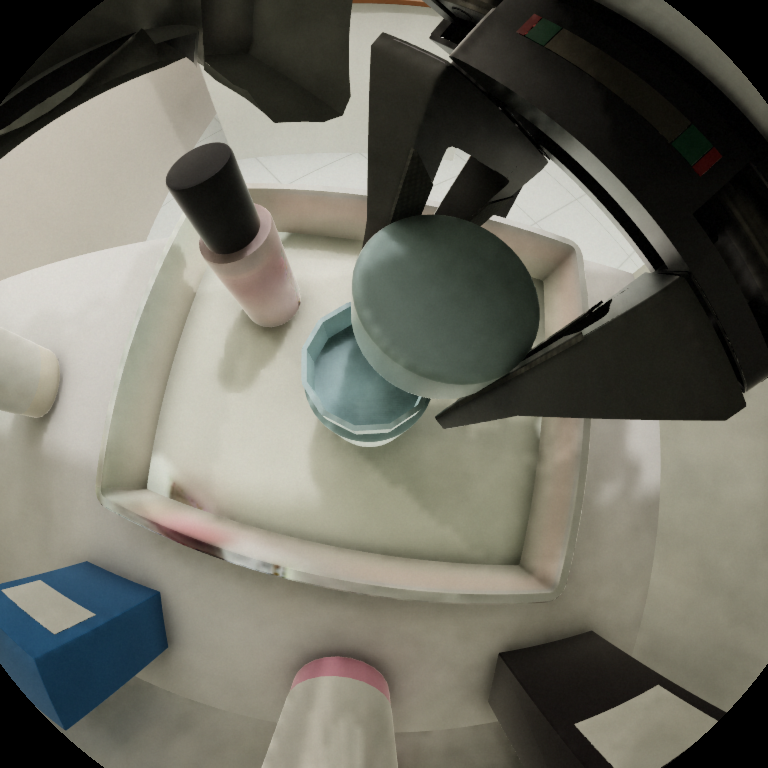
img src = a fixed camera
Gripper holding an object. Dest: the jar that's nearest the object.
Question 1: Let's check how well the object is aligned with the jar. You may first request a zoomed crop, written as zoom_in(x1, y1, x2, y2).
zoom_in(150, 50, 600, 500)
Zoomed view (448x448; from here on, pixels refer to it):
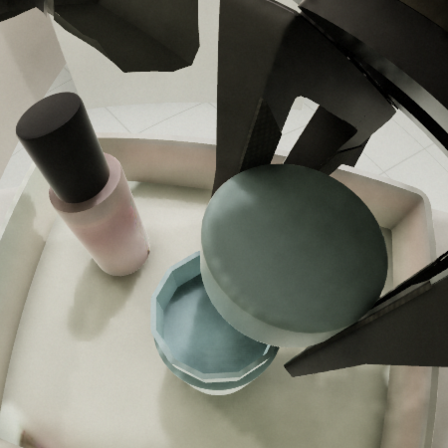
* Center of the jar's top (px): [217, 310]
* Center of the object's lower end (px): [284, 266]
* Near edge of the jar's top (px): [198, 377]
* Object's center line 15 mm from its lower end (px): [301, 235]
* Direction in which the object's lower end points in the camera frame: [-0.10, 0.25, 0.96]
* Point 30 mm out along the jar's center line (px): [217, 261]
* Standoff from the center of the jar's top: 7.7 mm
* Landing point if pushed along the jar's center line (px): [279, 278]
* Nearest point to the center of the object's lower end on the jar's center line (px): [217, 301]
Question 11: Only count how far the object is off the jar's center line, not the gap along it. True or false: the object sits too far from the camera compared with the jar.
True
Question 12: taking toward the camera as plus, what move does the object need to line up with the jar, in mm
+13.4 mm
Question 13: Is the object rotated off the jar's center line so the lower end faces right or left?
Left
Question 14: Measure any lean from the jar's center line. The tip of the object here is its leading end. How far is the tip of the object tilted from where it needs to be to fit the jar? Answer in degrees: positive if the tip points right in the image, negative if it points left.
-3°
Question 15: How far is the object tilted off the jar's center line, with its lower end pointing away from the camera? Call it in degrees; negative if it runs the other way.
-3
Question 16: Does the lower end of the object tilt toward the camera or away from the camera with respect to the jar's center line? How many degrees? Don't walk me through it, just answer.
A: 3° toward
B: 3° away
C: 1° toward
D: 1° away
A
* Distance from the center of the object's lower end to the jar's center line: 19.1 mm
